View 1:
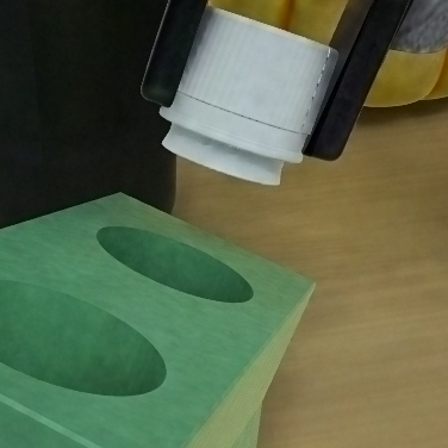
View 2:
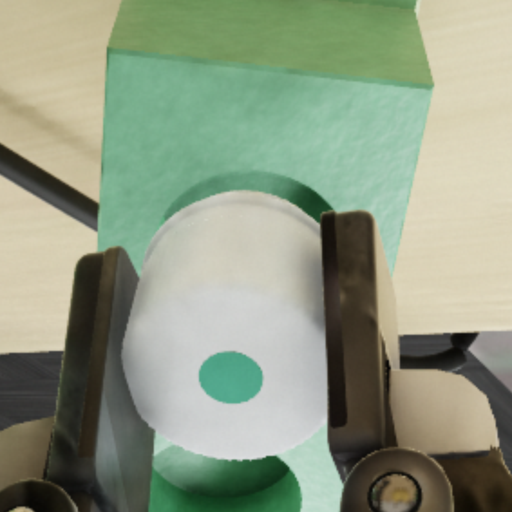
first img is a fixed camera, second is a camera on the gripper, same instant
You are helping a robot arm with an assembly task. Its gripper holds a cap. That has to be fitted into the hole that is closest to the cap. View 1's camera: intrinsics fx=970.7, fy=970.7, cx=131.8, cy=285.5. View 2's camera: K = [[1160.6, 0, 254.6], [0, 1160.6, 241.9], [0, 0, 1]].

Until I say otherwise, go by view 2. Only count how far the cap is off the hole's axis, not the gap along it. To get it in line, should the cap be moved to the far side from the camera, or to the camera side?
To the far side from the camera, 11.7 mm.
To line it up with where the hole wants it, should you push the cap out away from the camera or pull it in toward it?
Push out
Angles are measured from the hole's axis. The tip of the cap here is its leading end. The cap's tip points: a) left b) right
b
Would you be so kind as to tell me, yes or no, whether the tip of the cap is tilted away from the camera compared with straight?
Yes
